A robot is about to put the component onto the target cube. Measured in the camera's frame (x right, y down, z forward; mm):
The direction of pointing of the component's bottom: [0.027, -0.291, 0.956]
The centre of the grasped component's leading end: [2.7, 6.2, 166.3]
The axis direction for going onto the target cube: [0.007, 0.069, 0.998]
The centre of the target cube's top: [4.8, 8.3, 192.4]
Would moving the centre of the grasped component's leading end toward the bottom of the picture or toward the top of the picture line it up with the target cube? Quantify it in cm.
0.03 cm down
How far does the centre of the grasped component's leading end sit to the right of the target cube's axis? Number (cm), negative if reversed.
-0.19
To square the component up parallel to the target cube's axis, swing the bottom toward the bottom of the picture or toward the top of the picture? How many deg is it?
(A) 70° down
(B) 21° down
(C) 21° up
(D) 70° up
B
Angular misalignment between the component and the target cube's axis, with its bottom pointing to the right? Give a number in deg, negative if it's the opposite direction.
1
